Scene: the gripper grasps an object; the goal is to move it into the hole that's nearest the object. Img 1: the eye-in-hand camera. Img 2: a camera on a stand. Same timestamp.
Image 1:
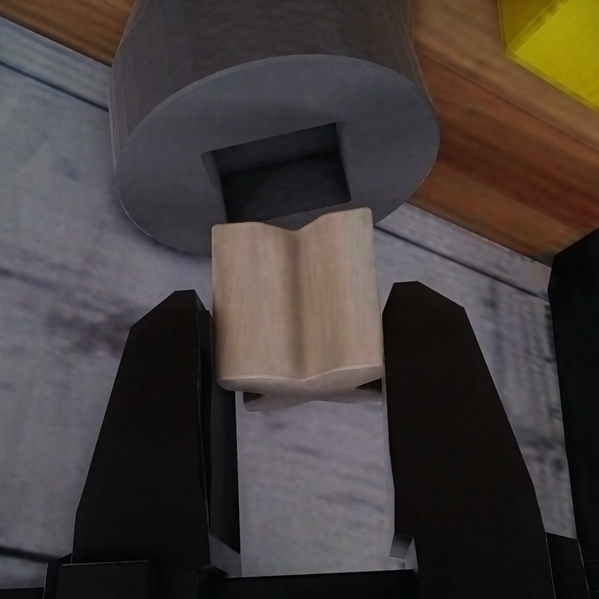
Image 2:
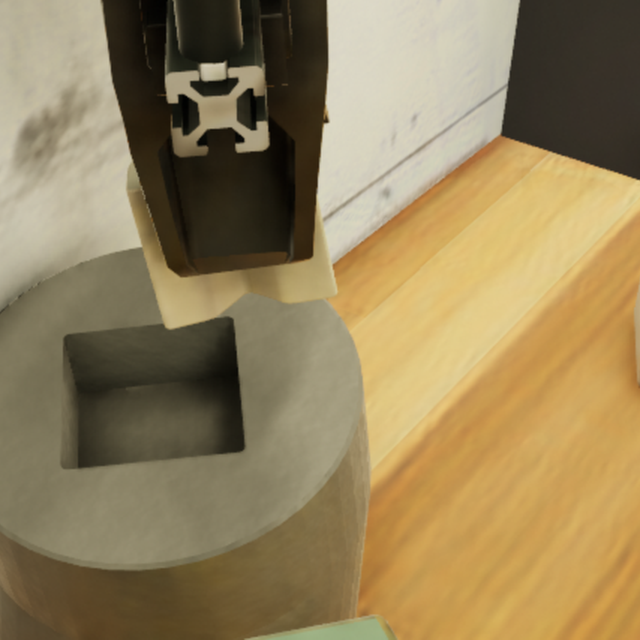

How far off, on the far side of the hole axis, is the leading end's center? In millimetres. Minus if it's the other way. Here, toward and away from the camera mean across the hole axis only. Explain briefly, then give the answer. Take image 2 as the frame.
Image 2: leading end at (244, 263), hole at (150, 390)
Image 1: leading end at (300, 247), hole at (282, 179)
Let g be the gap along the axis, d the offset away from image 2's camera, and s the offset to the right in image 2
s ≈ 17.5 mm
In image 2 it looks 15.0 mm out along the axis: 0.66 g + 0.75 d - 0.04 s = 15.0
In image 1 it looks 0.7 mm across the axis (right is positive): -0.99 d - 0.11 s = 0.7
Solving: g = 26.8 mm, d = -2.7 mm
So: -2.7
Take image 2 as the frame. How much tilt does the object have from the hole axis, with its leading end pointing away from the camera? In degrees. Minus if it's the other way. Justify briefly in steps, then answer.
If it were straight, the object would be seen about 45° from end-on
It's seen about 54° from end-on
Its rear end leans 54 - 45 = 9° away from the camera, so its leading end points towards the camera
So: -9
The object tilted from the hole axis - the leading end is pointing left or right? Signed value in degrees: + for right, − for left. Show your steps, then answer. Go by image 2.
Leading end at (244, 263)
10 mm back along its center line: (230, 208)
If it were straight, that would be at (236, 214)
The difference has a component of 4.4 px left
At about 7.04 px/mm, that's 4.4 / 7.04 = 0.6 mm
Its rear end leans asin(0.6 / 10) = 3° that way, so its leading end points right
So: 3
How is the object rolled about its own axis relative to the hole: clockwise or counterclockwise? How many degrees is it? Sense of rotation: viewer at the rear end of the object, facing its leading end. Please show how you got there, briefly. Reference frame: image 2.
Across its leading end, its midline runs from (161, 280) to (328, 246)
Matched to the hole, that would run from (161, 277) to (328, 248)
So it's rolled about 3° counterclockwise
So: counterclockwise, 3 degrees
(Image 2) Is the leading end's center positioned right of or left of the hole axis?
right
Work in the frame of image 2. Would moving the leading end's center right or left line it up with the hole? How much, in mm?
left, 17.5 mm
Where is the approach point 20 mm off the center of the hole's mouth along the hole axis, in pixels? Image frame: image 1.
(299, 263)
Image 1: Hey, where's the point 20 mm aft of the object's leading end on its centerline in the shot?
(307, 364)
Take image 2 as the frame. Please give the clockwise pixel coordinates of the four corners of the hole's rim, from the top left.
(63, 334), (235, 315), (245, 451), (59, 470)
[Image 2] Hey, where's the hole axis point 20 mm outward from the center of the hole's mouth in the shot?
(131, 303)
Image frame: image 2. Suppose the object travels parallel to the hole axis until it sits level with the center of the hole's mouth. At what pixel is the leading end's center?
(262, 382)
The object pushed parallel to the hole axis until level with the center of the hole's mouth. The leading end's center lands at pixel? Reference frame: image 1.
(274, 123)
